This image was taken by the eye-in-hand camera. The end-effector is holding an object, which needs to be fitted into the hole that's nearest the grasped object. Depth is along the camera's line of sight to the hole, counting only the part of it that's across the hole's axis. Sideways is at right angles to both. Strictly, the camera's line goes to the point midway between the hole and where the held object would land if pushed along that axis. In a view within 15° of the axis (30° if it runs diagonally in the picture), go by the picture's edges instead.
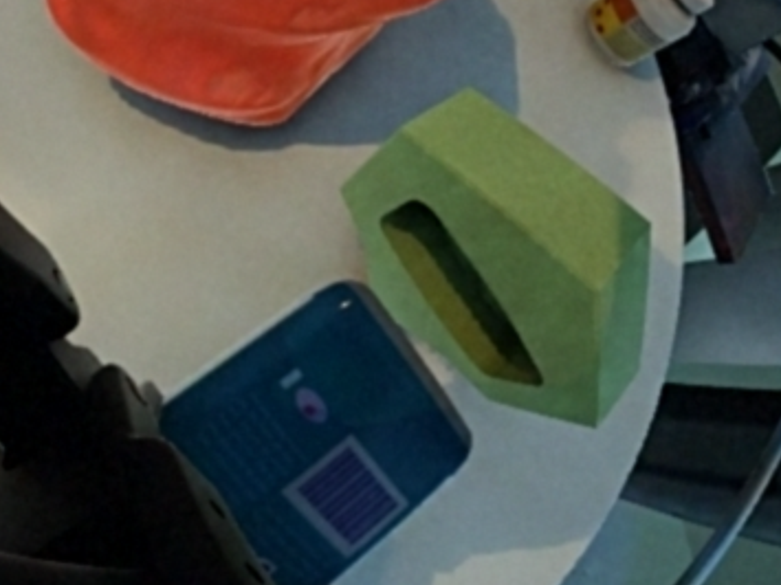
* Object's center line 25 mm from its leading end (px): (330, 422)
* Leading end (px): (401, 362)
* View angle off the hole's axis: 66.5°
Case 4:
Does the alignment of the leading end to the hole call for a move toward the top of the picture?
Yes
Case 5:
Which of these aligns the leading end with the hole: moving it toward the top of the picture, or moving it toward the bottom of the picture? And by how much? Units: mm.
2.6 mm up
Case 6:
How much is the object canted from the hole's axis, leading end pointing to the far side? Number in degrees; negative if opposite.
5.0
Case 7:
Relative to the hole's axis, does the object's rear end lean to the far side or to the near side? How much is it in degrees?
5.0° to the near side
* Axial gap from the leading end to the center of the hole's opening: 25.4 mm
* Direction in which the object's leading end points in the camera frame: [0.72, -0.52, 0.46]
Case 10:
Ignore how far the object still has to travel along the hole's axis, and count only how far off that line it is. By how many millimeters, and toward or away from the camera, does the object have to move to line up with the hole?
3.4 mm away from the camera.
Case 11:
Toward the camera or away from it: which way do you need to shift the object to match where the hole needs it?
Away
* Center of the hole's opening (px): (457, 301)
